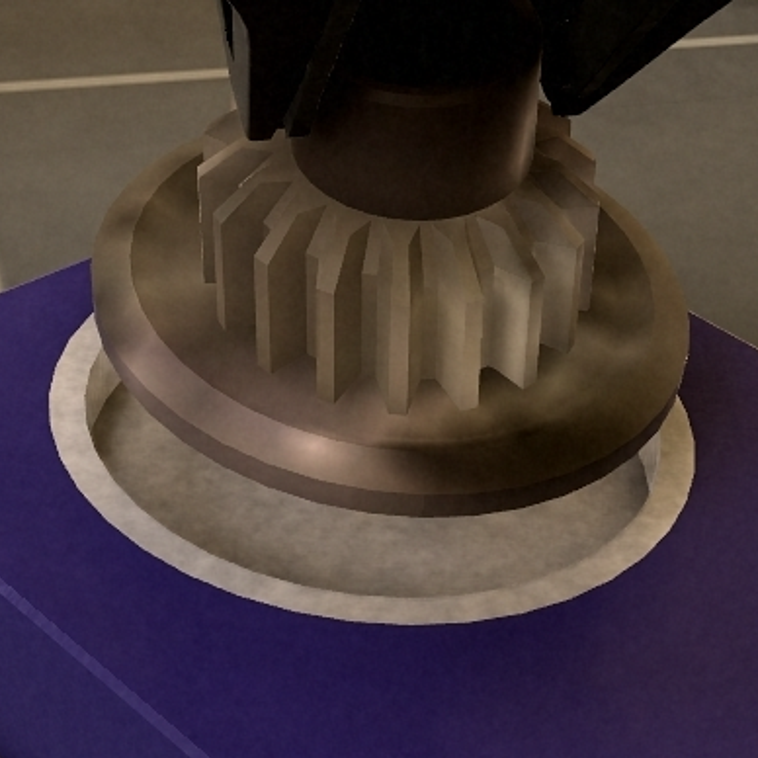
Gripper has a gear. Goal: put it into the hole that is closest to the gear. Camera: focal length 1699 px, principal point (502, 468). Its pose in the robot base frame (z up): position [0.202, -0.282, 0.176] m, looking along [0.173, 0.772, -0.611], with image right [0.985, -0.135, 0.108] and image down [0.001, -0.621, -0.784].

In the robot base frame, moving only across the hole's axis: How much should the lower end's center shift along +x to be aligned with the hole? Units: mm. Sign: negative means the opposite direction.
-1
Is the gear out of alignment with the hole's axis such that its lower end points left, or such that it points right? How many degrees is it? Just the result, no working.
left, 1°
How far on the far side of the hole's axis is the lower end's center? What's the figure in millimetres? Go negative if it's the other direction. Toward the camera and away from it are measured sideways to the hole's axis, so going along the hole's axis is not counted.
0
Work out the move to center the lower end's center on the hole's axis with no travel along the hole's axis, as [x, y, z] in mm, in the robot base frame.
[-1.1, 0.5, 0.0]
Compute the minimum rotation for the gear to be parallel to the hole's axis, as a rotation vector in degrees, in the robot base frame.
[-7, 0, 0]
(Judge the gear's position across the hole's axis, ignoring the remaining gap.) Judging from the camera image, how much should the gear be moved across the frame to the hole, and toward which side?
1 mm toward the left
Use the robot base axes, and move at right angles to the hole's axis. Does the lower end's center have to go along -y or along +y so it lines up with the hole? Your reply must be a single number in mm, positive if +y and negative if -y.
1
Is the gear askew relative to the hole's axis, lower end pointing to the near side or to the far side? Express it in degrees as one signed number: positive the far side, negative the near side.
7
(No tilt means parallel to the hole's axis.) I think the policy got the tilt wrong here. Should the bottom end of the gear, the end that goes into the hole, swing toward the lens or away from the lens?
toward
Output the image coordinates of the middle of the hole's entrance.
(376, 403)
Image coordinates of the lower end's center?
(392, 313)
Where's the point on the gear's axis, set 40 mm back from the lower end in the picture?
(419, 59)
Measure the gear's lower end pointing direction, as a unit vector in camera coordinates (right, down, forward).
[-0.13, 0.70, 0.70]
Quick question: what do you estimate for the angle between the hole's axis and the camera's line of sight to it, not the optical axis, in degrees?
54°
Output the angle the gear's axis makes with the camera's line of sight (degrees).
50°
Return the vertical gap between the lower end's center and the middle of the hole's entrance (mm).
16 mm
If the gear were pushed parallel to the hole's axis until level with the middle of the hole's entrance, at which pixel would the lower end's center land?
(384, 406)
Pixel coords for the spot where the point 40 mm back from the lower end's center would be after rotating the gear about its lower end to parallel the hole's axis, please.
(414, 40)
